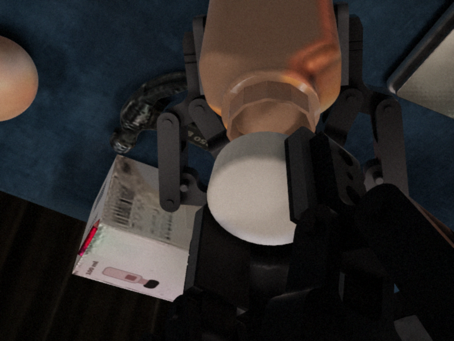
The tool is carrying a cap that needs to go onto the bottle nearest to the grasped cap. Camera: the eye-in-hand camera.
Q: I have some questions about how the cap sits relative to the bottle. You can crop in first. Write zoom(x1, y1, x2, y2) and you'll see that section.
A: zoom(170, 30, 380, 240)
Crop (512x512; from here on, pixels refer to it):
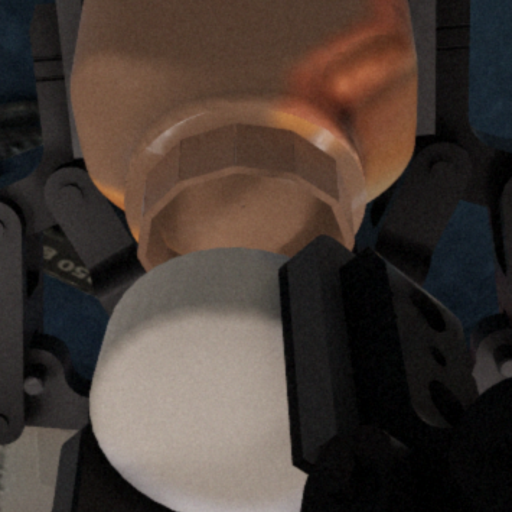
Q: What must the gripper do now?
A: Swing the cap's back end 4° to the right and 11° away from the viewer, pivoting on its leading end. Then slide it straight on.
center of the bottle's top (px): (244, 249)
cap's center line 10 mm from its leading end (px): (235, 404)
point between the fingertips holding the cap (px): (233, 400)
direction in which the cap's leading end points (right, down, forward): [0.15, -0.61, 0.77]
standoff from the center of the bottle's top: 24 mm
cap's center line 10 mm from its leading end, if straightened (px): (240, 413)
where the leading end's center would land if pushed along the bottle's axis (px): (241, 247)
